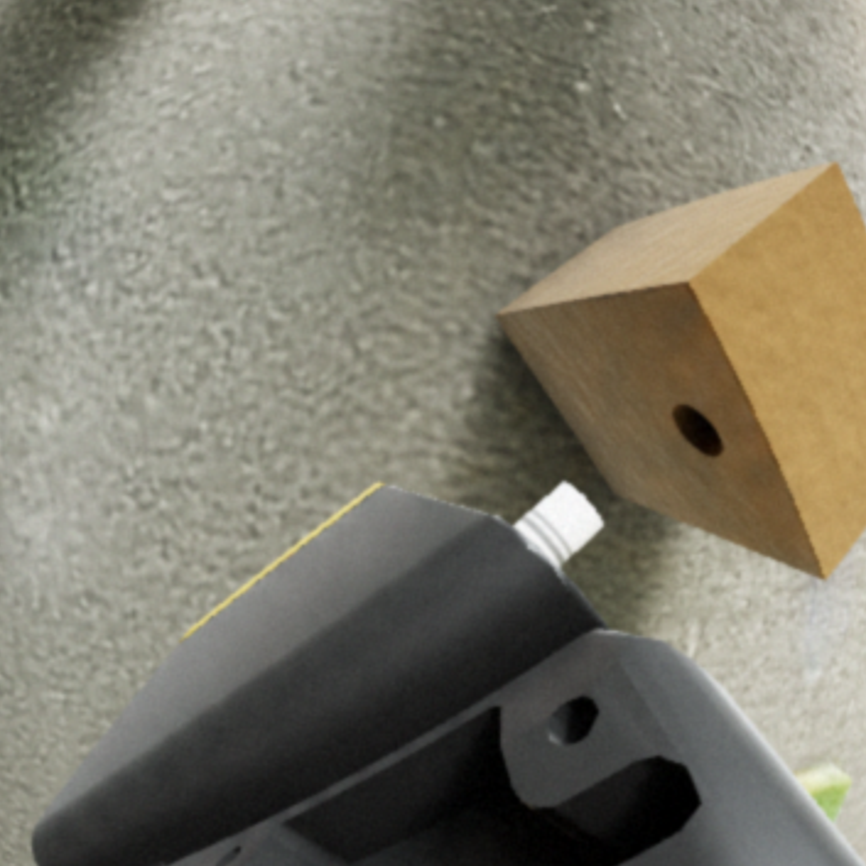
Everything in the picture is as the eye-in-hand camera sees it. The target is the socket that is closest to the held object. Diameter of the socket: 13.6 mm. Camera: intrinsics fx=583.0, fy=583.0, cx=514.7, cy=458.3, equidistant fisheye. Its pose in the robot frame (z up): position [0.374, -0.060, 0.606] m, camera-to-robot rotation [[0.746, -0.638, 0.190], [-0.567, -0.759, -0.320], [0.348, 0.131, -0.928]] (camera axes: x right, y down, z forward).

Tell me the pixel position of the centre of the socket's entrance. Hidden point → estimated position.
[697, 430]
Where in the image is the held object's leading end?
[582, 505]
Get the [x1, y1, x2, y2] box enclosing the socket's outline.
[672, 403, 722, 456]
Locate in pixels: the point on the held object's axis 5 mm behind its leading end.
[561, 523]
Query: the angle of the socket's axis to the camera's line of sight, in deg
64
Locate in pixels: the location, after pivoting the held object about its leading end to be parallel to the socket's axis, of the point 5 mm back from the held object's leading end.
[561, 523]
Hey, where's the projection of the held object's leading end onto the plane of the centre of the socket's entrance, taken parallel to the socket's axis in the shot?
[690, 405]
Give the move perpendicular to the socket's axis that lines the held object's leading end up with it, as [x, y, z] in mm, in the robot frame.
[0.0, -6.7, -2.7]
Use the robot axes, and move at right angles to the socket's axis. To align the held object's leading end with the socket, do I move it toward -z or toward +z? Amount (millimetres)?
3 mm -z
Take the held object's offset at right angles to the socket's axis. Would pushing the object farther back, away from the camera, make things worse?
No
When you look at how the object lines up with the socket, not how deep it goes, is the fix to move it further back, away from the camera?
Yes
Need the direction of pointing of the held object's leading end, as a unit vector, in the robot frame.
[1.00, -0.01, 0.00]
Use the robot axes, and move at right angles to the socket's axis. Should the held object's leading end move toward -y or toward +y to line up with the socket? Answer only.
-y
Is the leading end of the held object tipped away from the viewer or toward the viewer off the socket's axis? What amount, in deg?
0°
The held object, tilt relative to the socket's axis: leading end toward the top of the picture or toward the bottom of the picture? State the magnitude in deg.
0°
